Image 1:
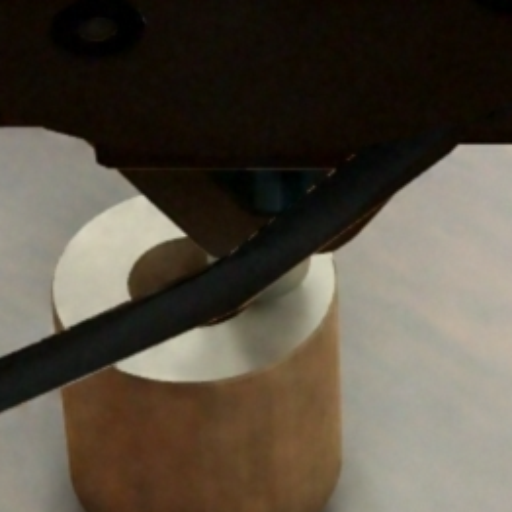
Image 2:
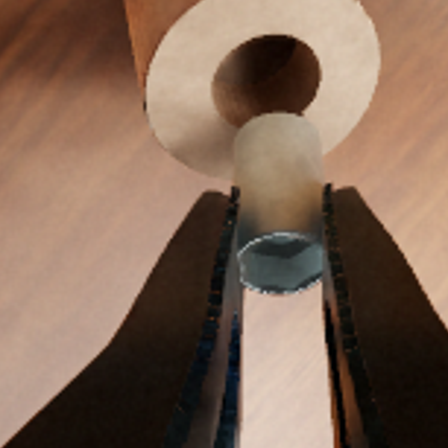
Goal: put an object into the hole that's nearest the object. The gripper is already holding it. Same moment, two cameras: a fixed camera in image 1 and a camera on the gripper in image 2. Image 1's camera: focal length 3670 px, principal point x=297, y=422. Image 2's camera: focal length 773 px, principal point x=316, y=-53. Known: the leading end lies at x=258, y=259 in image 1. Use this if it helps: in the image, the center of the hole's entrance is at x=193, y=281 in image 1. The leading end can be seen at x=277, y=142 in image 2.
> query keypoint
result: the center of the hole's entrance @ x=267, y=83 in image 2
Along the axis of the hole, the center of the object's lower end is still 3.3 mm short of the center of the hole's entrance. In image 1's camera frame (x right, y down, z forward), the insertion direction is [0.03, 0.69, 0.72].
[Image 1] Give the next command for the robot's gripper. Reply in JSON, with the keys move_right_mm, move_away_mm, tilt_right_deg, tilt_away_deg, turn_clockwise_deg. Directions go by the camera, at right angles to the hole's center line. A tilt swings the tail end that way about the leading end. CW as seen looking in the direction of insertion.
{"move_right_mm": -7.9, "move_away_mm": 0.2, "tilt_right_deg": -6, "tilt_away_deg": 14, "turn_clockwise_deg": 0}
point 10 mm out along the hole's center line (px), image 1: x=189, y=220
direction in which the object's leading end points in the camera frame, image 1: [-0.09, 0.51, 0.86]
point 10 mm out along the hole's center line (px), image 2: x=286, y=124
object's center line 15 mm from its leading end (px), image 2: x=281, y=228
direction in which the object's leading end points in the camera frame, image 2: [-0.07, -0.51, 0.86]
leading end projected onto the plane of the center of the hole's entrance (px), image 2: x=271, y=128
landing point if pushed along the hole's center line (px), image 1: x=259, y=278
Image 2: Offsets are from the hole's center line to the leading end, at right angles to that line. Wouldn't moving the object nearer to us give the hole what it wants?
Yes
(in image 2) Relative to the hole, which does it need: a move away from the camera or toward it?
toward
